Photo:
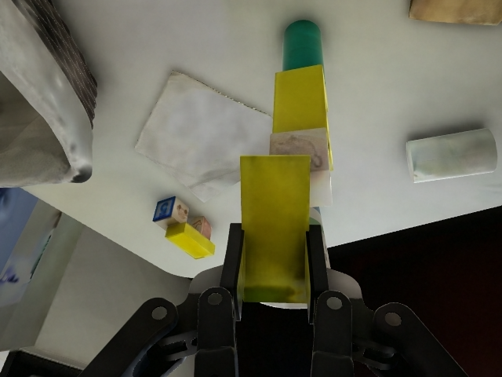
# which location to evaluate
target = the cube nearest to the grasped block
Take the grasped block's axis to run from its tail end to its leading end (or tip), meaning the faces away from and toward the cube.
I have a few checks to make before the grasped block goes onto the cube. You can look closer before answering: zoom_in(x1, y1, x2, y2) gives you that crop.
zoom_in(150, 110, 350, 310)
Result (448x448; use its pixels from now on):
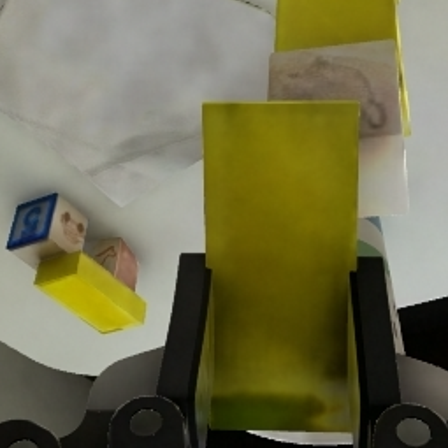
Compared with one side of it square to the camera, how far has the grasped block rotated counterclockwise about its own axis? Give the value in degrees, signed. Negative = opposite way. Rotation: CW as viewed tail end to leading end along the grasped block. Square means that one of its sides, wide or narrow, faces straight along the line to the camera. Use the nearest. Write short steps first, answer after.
Across its leading end, its midline runs from [211, 223] to [352, 224]
Square to the camera, that would run from [211, 221] to [352, 225]
So it's rolled about 2° counterclockwise
Final answer: 2
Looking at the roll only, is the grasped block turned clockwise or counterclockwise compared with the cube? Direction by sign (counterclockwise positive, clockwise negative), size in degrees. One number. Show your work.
Across its leading end, its midline runs from [211, 223] to [352, 224]
Matched to the cube, that would run from [213, 231] to [352, 215]
So it's rolled about 9° clockwise
Final answer: -9
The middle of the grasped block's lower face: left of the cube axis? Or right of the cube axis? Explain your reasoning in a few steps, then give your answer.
Leading end at [281, 223], cube at [340, 182]
Gap along the axis ≈ 12.7 mm
Pushed straight on, it lands at [283, 175]
Its miss has a component of 56.6 px left
Scale that way ≈ 4.63 px/mm
Offset = 56.6 / 4.63 = 12.2 mm
Final answer: Left
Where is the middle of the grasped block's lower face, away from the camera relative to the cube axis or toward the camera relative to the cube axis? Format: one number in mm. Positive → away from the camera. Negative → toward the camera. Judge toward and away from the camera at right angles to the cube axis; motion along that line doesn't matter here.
-2.3
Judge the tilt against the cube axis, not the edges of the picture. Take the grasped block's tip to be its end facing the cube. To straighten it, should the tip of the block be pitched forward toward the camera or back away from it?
The tip should be pitched forward toward the camera.
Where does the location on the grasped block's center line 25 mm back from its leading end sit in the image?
[279, 312]
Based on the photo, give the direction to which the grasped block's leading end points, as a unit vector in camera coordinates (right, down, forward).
[0.07, -0.61, 0.79]
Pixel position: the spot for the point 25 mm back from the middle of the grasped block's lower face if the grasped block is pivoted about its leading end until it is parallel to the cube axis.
[278, 332]
